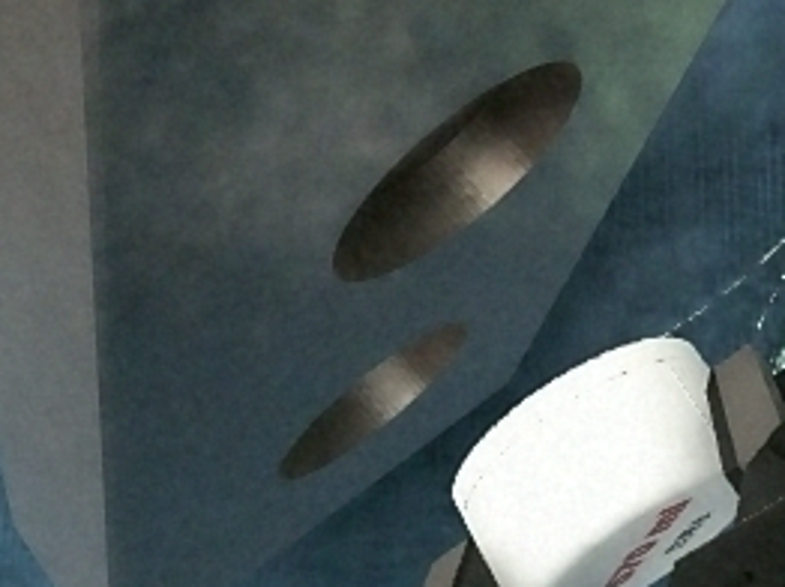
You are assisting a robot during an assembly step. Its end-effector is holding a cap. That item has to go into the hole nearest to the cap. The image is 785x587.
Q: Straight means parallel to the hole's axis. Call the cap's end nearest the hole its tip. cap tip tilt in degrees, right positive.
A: 8
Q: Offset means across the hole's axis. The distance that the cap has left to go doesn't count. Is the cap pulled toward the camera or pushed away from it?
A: pushed
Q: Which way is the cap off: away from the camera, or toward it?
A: away
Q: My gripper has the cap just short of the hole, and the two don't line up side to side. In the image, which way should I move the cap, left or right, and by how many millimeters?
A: Right, 9 mm
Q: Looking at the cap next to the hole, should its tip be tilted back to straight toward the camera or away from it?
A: Its tip should be tilted back toward the camera.
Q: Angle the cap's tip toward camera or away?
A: toward
